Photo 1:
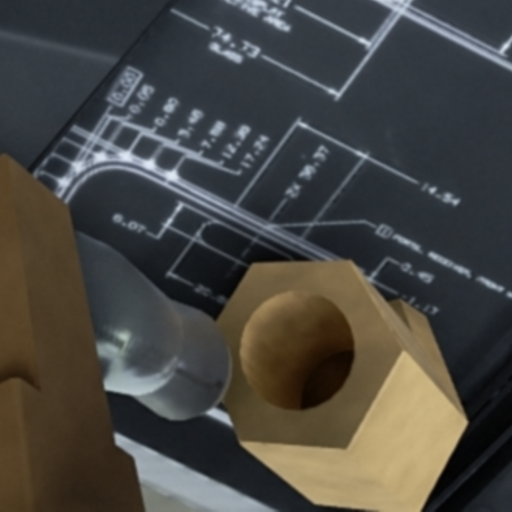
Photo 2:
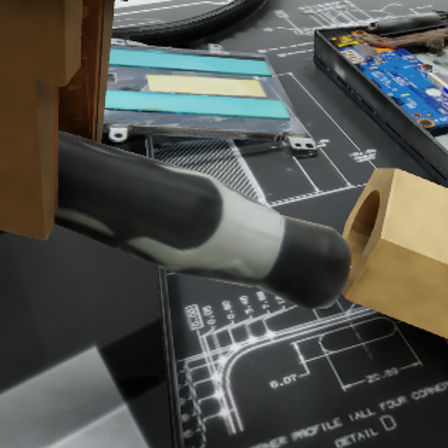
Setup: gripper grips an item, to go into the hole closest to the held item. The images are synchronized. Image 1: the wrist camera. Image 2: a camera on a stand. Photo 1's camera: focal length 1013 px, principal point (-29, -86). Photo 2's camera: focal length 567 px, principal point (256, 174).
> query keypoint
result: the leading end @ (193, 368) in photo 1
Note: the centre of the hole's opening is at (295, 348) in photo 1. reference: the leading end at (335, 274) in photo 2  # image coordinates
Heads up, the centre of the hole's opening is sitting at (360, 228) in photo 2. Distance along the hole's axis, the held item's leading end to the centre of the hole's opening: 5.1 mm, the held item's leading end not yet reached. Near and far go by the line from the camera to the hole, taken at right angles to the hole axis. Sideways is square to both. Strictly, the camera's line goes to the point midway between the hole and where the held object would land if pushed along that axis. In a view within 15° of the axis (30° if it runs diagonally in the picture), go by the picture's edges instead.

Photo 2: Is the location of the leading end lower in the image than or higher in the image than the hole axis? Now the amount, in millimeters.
11.9 mm lower
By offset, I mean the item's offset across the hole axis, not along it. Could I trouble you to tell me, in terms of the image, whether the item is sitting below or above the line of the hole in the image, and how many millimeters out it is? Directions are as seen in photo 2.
Below, 11.9 mm
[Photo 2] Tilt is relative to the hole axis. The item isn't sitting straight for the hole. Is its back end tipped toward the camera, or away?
Toward
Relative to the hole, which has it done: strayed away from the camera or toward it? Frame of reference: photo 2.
toward
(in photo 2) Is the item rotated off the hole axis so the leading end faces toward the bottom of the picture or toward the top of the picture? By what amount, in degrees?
1 deg up
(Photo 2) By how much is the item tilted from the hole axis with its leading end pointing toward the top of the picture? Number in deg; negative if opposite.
1
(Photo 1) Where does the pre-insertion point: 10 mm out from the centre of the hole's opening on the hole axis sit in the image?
(271, 324)
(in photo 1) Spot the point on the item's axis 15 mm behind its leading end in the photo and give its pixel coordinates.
(145, 344)
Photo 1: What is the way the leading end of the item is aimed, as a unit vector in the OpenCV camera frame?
[0.66, 0.52, 0.54]
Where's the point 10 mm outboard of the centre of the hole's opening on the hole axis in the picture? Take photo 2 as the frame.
(323, 214)
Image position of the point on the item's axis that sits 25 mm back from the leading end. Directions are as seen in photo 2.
(229, 236)
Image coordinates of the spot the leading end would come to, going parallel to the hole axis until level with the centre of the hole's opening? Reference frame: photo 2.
(356, 282)
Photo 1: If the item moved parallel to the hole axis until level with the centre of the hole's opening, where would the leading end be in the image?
(206, 379)
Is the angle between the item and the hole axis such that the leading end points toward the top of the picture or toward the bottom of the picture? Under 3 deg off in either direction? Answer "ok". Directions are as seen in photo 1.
up
